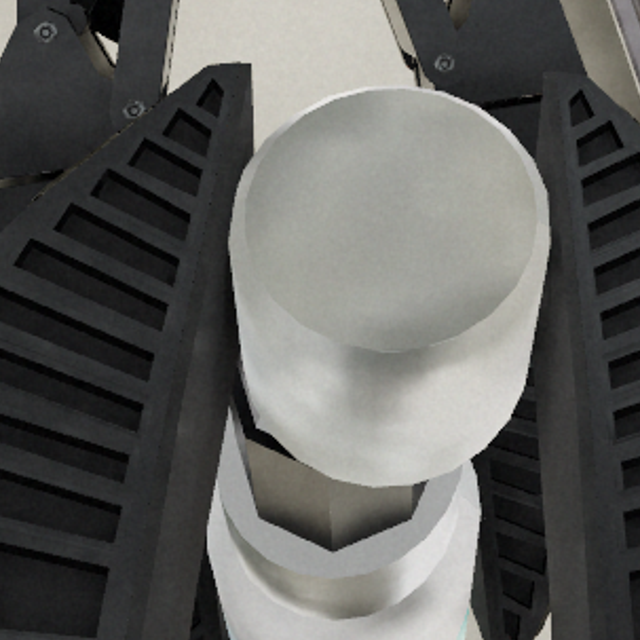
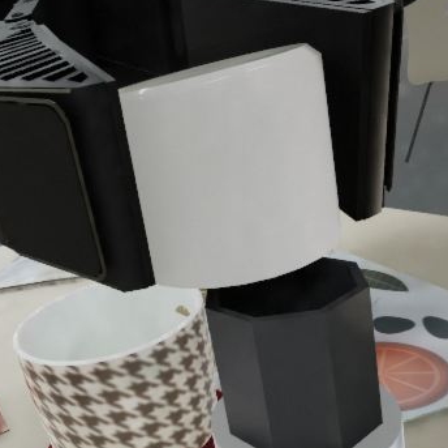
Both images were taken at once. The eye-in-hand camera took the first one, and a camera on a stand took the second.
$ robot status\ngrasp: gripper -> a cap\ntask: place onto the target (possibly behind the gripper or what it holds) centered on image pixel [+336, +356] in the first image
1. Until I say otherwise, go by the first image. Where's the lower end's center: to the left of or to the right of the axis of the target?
right
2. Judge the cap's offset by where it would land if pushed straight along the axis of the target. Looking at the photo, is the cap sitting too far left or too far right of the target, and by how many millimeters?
Too far right, 5.6 mm
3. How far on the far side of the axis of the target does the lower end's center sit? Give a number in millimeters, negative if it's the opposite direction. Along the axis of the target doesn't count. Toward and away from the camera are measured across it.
-2.0
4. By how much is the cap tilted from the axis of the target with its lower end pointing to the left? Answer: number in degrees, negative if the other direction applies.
1
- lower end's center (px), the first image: (387,339)
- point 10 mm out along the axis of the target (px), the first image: (333,314)
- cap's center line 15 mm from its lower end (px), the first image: (390,267)
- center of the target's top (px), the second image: (281,284)
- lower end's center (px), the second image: (234,244)
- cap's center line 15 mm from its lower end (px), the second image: (216,147)
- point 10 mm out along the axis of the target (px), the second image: (272,222)
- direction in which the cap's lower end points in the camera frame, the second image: [0.24, 0.91, 0.33]
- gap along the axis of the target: 7.8 mm
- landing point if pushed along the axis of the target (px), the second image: (242,291)
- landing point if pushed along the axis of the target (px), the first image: (387,371)
